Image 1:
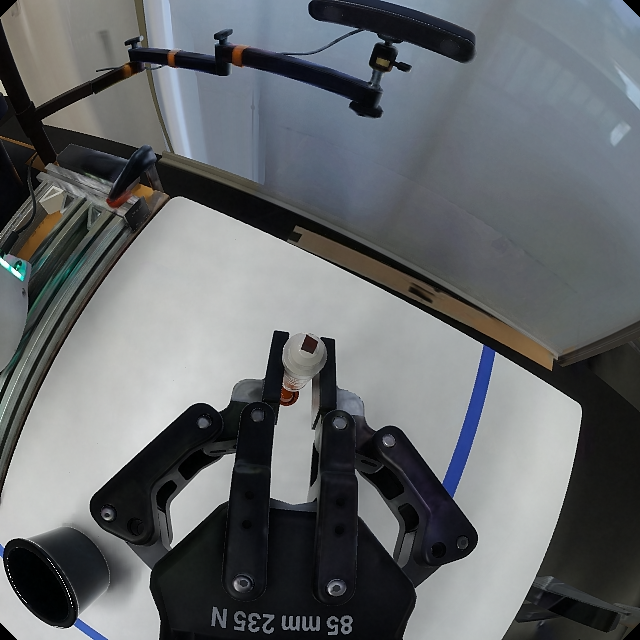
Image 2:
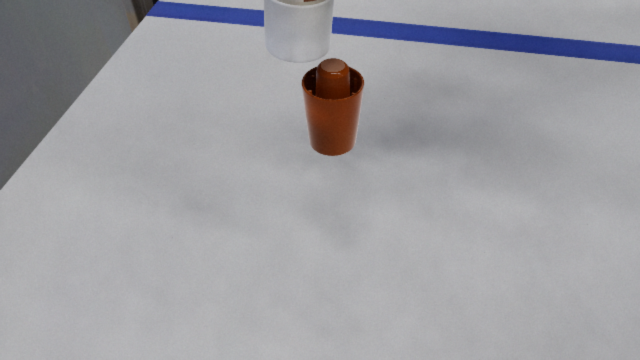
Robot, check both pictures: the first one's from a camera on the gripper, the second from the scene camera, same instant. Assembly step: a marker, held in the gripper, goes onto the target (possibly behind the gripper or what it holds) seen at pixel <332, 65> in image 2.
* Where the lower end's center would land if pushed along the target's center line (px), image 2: (298, 62)
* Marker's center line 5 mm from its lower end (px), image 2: (298, 28)
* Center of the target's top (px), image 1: (286, 392)
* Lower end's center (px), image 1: (293, 378)
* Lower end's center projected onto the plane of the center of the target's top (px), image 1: (292, 379)
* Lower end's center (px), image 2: (297, 44)
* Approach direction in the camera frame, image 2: [0.01, 0.68, 0.73]
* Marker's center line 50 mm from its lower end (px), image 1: (298, 368)
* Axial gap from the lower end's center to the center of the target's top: 6 mm
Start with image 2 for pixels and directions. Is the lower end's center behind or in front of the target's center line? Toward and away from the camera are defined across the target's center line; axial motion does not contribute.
Behind
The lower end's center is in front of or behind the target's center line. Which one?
Behind
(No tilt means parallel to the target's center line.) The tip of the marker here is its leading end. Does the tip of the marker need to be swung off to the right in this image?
Yes.
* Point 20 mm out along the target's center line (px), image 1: (288, 388)
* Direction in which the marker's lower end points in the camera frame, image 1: [-0.13, 0.29, 0.95]
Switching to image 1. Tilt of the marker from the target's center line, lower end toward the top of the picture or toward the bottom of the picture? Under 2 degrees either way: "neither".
Up
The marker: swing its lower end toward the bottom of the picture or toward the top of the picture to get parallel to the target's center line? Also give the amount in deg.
Down, 4 degrees
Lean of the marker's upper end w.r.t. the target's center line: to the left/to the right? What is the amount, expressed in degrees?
Left, 1 degree
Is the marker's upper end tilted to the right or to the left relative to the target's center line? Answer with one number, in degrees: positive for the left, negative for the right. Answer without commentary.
1
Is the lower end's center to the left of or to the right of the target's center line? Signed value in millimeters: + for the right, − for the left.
4
